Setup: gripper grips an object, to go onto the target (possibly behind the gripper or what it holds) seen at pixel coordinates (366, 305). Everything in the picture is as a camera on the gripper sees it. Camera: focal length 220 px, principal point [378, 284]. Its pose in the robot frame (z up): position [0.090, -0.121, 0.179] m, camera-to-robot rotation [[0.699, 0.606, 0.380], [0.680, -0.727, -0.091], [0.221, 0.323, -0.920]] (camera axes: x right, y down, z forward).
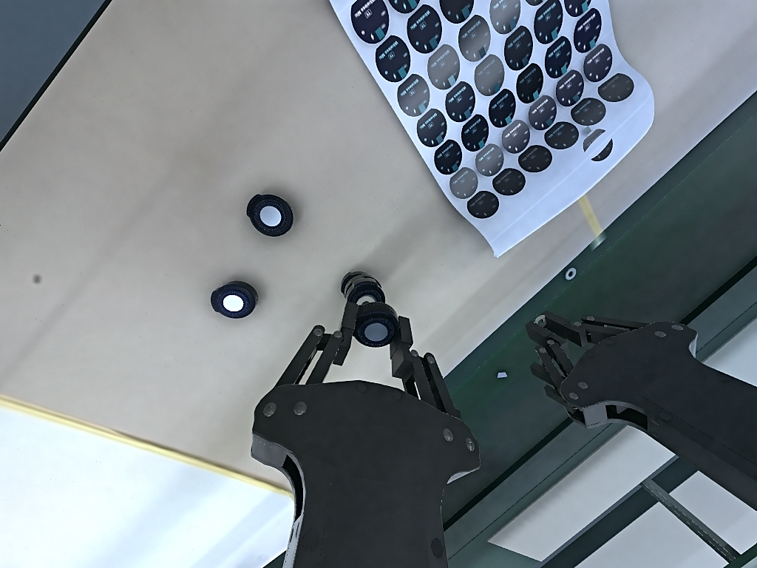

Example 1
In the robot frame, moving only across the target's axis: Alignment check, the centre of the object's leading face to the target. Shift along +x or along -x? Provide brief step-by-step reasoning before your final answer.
Move right ≈ -1.3 mm, along [0.44, 0.90, 0.00]
Move farther from the camera ≈ -2.0 mm, along [0.90, -0.44, 0.00]
x: -1.3 × 0.44 + -2.0 × 0.9 = -2.4 mm
Answer: -x
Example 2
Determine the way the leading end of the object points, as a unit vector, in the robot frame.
[0.03, 0.23, -0.97]
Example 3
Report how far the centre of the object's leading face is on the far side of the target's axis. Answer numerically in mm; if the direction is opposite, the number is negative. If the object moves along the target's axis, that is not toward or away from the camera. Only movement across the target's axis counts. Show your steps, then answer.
Leading end at [374, 319], target at [366, 305]
Gap along the axis ≈ 20.4 mm
Pushed straight on, it lands at [368, 306]
Its miss has a component of 2.4 px farther from the camera
Scale that way ≈ 1.22 px/mm
Offset = 2.4 / 1.22 = 2.0 mm
Answer: 2.0
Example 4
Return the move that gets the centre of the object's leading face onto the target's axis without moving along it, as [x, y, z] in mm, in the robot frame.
[-2.4, -0.3, 0.0]
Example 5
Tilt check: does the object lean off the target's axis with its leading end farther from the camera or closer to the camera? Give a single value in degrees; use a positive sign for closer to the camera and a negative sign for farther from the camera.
5
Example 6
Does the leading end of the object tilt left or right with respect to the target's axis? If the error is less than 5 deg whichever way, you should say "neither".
Right
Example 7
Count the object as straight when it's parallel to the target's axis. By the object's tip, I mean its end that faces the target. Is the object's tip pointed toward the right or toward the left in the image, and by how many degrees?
Toward the right, 13°
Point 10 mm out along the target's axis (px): [368, 311]
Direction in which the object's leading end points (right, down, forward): [-0.03, -0.47, 0.88]
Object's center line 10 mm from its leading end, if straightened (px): [377, 327]
